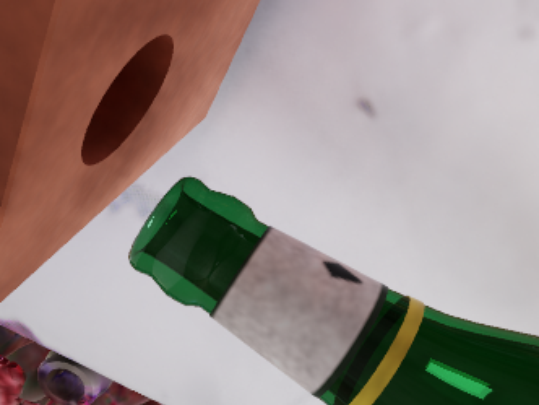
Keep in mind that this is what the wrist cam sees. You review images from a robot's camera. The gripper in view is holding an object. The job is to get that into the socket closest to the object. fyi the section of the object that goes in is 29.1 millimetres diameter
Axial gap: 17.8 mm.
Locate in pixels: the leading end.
(158, 218)
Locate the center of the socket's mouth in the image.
(129, 101)
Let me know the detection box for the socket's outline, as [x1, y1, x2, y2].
[81, 34, 173, 165]
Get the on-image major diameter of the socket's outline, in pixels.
154
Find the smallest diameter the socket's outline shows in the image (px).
45
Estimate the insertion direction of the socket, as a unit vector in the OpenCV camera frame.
[-0.82, -0.54, -0.18]
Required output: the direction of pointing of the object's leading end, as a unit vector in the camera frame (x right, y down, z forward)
[-0.82, -0.54, -0.18]
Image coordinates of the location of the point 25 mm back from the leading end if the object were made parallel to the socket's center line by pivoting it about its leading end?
(247, 274)
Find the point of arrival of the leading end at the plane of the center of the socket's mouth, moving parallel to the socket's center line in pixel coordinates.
(91, 176)
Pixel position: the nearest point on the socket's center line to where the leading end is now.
(198, 146)
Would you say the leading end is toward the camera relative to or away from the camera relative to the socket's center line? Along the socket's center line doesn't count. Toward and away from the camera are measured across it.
Away
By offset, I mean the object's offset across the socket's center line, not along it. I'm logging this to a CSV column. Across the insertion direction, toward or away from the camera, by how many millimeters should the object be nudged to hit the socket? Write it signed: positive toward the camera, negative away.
9
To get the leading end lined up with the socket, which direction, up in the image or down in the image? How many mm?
19 mm up
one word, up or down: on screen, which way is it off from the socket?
down
